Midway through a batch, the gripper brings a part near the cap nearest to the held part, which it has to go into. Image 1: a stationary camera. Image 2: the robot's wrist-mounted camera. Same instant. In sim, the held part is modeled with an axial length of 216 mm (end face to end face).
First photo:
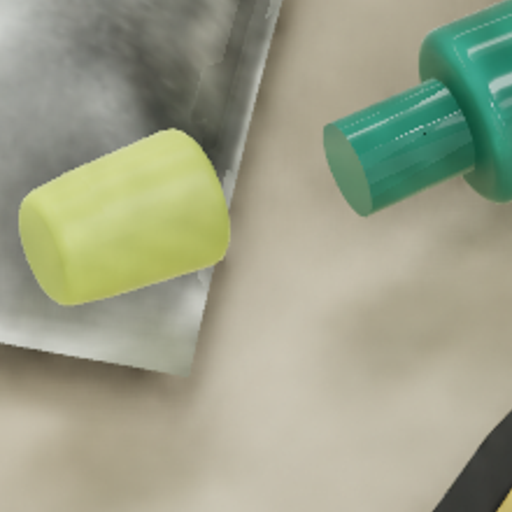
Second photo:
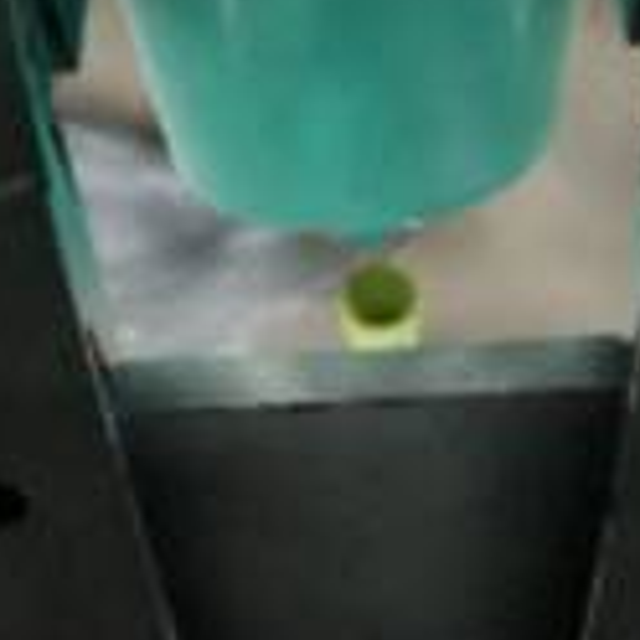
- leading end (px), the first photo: (346, 170)
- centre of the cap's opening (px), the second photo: (379, 296)
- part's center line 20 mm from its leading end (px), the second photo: (364, 151)
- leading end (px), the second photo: (369, 219)

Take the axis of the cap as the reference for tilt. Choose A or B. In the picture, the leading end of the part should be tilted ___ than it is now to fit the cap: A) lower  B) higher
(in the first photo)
B
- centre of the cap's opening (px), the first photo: (199, 193)

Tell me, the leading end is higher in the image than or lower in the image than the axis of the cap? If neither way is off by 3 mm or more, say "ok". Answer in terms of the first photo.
ok

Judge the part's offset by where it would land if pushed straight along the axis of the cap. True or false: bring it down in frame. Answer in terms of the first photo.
False
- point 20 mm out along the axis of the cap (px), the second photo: (372, 225)
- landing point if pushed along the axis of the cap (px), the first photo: (195, 225)
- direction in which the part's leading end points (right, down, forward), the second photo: [0.02, 0.43, 0.90]

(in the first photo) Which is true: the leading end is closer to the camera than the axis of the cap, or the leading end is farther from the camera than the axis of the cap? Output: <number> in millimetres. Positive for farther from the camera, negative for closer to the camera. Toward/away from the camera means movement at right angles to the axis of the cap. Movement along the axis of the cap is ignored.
3.4

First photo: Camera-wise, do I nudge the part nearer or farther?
nearer
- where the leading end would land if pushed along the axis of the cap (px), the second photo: (375, 271)

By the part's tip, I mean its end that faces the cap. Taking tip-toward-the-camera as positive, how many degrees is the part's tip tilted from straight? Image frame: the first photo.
-5 degrees

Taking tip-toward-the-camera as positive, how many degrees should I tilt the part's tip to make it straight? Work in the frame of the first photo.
5 degrees
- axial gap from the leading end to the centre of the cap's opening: 14.6 mm
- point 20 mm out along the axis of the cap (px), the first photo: (406, 118)

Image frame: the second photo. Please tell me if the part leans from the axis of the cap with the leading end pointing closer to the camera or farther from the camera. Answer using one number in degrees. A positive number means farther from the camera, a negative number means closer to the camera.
6

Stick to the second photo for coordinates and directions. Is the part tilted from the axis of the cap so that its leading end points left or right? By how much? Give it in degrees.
1 degree left
